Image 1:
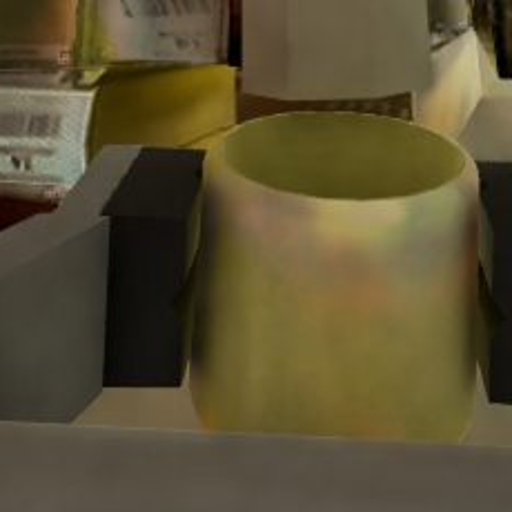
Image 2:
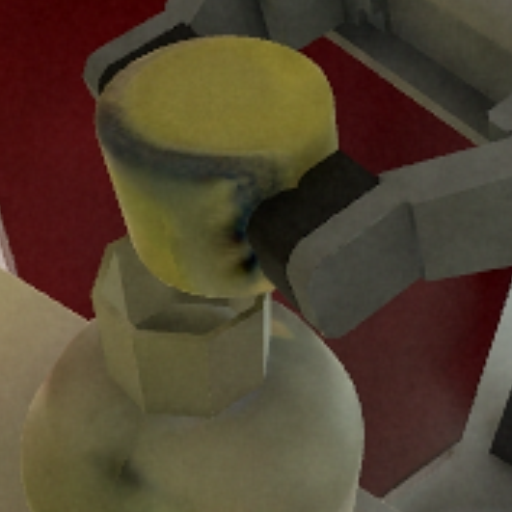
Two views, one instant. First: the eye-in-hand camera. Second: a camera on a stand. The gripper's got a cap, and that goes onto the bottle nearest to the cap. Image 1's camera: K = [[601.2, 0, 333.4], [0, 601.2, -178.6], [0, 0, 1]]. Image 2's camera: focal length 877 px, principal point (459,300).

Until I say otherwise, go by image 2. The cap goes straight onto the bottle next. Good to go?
Not yet. Tilt the cap's tail end 7.4° right, pivoting on its leading end. Shift the cap 9.3 mm left and 5.5 mm towards the camera. Then guide it straight on.
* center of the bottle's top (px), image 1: (339,84)
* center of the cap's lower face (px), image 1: (341,147)
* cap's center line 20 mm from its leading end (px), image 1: (334,327)
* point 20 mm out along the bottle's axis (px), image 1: (345,242)
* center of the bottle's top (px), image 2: (185,276)
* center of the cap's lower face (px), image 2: (241,224)
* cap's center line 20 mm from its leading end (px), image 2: (220,125)
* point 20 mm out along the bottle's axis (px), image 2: (175,183)
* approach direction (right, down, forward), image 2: [-0.16, 0.65, 0.74]
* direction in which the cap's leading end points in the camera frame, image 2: [-0.04, 0.65, 0.76]
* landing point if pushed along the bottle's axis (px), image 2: (242,249)
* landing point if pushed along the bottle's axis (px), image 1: (339,96)
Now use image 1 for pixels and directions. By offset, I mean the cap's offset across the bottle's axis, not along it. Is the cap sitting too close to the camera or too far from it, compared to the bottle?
Too close
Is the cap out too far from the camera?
No
